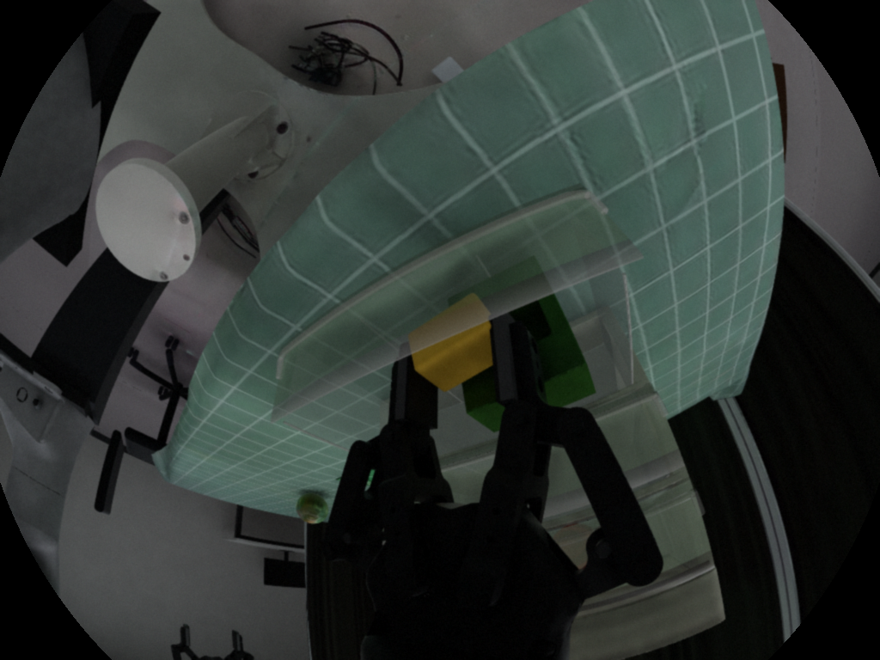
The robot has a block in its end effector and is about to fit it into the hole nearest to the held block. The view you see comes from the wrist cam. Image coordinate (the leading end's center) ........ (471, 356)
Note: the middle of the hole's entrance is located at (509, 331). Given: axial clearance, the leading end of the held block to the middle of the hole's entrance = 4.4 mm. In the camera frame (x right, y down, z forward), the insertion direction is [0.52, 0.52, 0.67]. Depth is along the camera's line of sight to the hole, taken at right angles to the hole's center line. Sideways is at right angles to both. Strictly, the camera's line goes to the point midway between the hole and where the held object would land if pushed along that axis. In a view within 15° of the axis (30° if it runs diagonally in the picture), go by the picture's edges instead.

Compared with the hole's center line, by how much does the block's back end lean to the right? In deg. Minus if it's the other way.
-1

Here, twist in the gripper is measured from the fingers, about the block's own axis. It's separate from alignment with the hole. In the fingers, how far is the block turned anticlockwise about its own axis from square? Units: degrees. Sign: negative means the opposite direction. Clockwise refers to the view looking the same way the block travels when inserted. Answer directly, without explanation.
19

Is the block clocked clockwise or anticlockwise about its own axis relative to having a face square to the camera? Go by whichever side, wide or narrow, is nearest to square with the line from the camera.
Clockwise

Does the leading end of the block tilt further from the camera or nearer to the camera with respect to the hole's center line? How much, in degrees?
Nearer, 1 degree

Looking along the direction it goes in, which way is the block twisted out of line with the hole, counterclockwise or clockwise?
It's twisted 8° counterclockwise out of line.

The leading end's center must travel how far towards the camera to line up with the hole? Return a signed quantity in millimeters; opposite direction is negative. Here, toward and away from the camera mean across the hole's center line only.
-0.9
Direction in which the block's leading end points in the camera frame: [0.54, 0.53, 0.66]
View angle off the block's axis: 41 degrees
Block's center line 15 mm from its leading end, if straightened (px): (455, 340)
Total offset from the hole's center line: 21.2 mm
